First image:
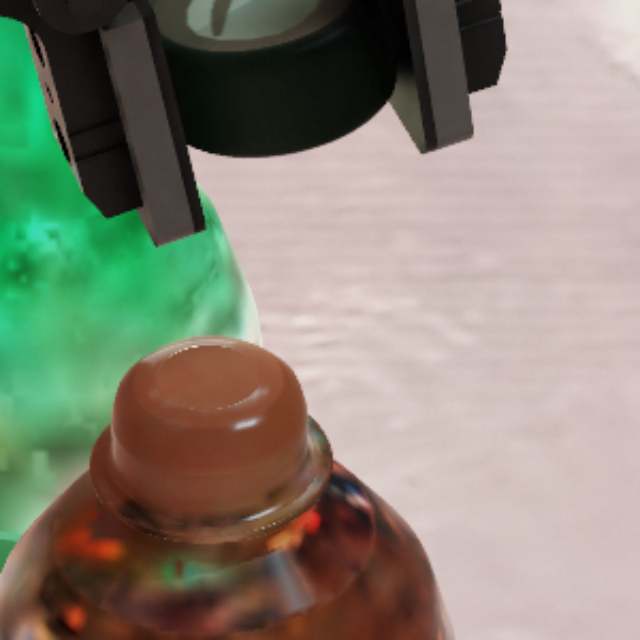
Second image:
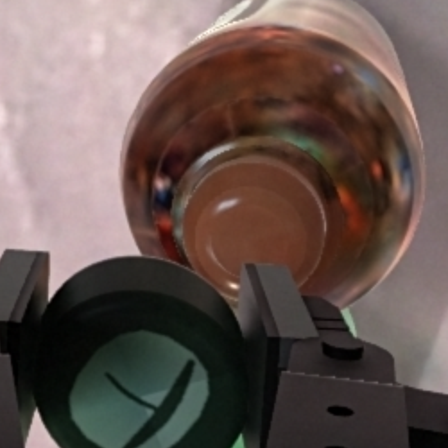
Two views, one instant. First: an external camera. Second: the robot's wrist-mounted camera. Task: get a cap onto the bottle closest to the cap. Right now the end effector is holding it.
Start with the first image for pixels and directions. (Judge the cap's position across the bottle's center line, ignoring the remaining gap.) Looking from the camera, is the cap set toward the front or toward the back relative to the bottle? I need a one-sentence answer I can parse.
It is set toward the back.
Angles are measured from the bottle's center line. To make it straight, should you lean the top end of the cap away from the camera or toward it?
toward
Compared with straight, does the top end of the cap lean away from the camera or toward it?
away
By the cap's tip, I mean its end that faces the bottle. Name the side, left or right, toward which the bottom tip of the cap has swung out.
right
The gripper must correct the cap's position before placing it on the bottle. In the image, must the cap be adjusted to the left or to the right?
To the left
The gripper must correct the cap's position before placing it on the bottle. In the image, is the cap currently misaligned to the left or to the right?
To the right
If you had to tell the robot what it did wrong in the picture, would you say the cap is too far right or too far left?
I'd say it's too far right.
